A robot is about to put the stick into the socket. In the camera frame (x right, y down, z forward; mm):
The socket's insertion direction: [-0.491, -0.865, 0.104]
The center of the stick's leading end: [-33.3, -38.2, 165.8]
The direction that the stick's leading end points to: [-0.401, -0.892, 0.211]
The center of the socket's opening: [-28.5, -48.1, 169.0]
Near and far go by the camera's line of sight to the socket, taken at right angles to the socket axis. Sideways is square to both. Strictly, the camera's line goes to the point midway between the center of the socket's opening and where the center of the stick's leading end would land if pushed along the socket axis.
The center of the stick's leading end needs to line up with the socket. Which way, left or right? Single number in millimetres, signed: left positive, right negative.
-9
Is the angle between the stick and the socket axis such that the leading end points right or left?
Right
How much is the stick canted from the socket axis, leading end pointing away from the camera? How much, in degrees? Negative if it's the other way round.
6
